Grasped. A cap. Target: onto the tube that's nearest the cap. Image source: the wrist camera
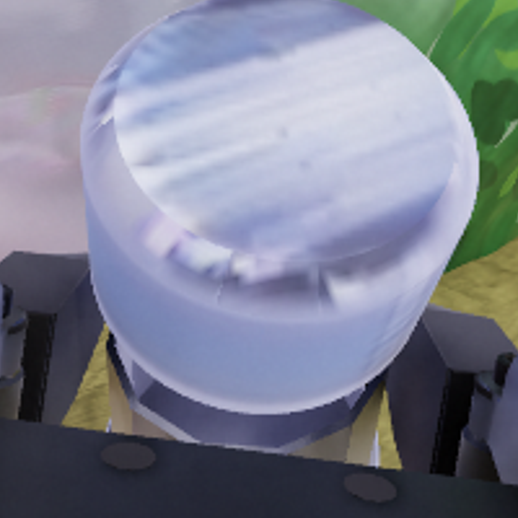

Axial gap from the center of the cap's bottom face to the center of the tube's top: 15.3 mm

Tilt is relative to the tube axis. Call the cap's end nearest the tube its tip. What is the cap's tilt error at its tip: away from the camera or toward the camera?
The tip is off by 13° away from the camera.

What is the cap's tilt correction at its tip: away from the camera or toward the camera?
The tip needs 13° toward the camera.
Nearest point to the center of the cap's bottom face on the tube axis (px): [256, 261]

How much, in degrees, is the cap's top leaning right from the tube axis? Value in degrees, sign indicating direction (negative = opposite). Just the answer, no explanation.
+4
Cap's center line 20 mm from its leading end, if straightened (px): [268, 152]
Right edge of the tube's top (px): [390, 334]
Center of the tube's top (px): [251, 326]

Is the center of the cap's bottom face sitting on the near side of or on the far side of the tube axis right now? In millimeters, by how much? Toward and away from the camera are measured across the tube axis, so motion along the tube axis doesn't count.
Far side, 2.1 mm

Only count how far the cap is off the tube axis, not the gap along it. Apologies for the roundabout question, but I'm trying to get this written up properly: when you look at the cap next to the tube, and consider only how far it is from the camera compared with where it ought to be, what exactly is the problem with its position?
It's too far from the camera
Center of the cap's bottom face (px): [261, 251]
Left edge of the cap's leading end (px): [94, 235]
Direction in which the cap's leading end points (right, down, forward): [-0.15, 0.66, 0.73]
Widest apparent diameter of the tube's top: 281 px
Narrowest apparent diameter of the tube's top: 229 px
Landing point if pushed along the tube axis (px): [256, 316]
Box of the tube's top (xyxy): [108, 226, 390, 455]
